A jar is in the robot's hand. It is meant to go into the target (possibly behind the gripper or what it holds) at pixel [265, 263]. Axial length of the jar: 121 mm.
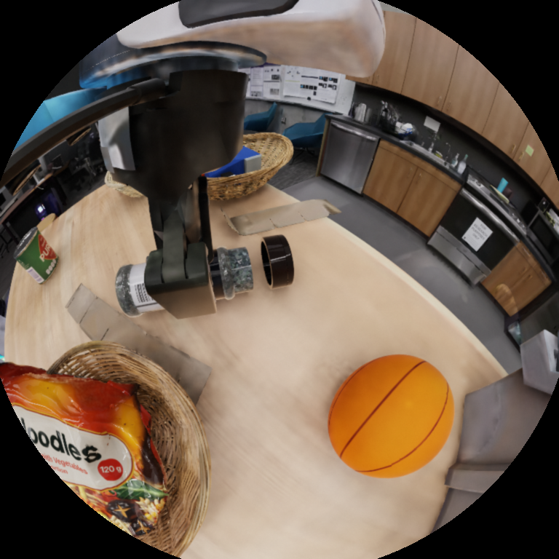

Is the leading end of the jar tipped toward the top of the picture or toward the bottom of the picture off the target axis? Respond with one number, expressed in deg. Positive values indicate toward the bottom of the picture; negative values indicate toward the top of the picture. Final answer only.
1
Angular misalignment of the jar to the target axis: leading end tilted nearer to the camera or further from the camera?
further
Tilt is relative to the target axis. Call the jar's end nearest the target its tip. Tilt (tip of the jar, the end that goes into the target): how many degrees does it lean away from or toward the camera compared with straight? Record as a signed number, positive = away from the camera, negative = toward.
5°
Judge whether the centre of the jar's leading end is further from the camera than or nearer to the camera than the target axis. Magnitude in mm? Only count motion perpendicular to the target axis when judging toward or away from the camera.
Hard to tell from this view: somewhere between 4.0 mm nearer and 22.0 mm further. I'd look again from closer, or from another side.
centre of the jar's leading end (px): (247, 268)
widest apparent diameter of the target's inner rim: 45 px
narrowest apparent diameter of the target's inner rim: 7 px
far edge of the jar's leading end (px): (245, 269)
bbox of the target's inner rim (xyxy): [261, 241, 271, 285]
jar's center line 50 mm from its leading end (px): (194, 278)
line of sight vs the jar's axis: 81°
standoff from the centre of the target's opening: 17.5 mm
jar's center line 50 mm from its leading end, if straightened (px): (195, 279)
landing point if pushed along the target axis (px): (266, 265)
